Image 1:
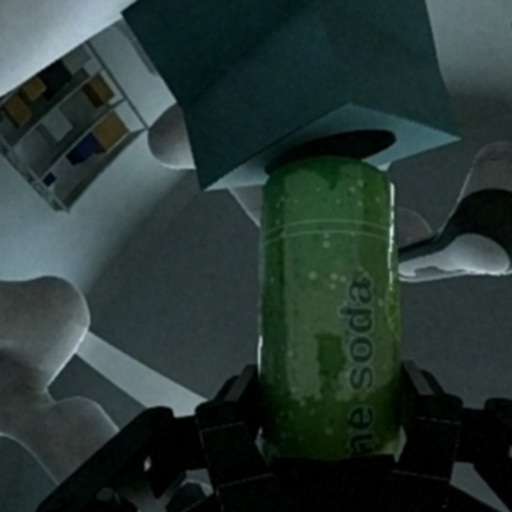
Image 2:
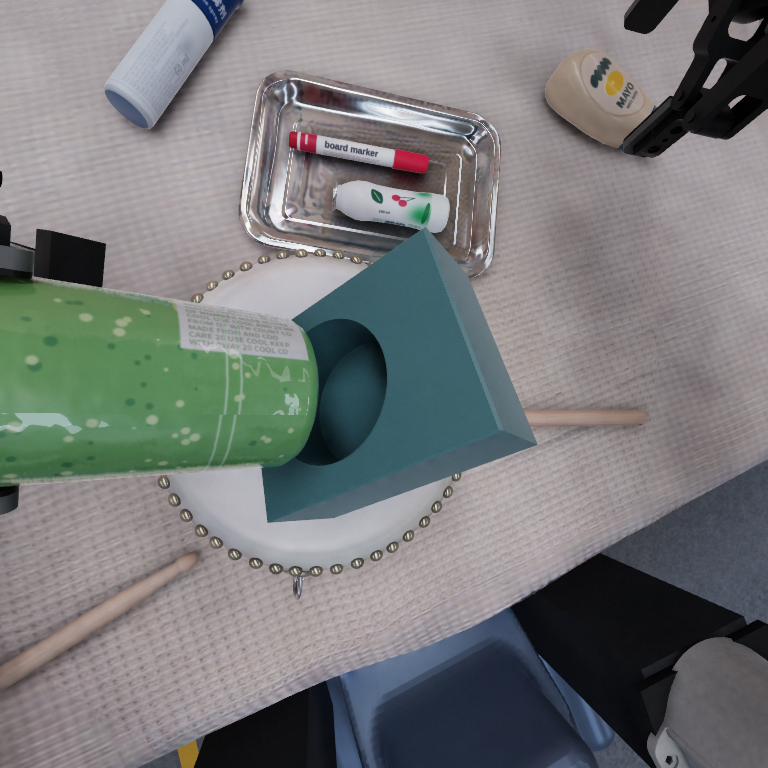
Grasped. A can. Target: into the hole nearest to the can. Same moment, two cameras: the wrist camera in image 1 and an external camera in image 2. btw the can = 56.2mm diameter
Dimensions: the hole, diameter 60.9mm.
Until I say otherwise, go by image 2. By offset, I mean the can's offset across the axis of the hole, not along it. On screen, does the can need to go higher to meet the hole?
Yes
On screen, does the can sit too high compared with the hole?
No
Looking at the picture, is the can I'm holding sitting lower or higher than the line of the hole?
lower
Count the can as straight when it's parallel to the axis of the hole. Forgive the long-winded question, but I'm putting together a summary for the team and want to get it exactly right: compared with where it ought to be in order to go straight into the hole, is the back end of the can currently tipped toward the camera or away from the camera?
Away
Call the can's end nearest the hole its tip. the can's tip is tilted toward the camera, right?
yes
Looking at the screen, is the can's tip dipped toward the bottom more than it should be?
No
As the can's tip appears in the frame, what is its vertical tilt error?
Tip tilted up
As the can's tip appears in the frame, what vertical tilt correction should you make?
Tip tilted down
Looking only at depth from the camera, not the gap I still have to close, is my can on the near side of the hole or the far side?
It's on the far side.
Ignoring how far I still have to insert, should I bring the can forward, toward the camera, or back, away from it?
I should bring it forward.
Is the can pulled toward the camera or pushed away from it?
pushed
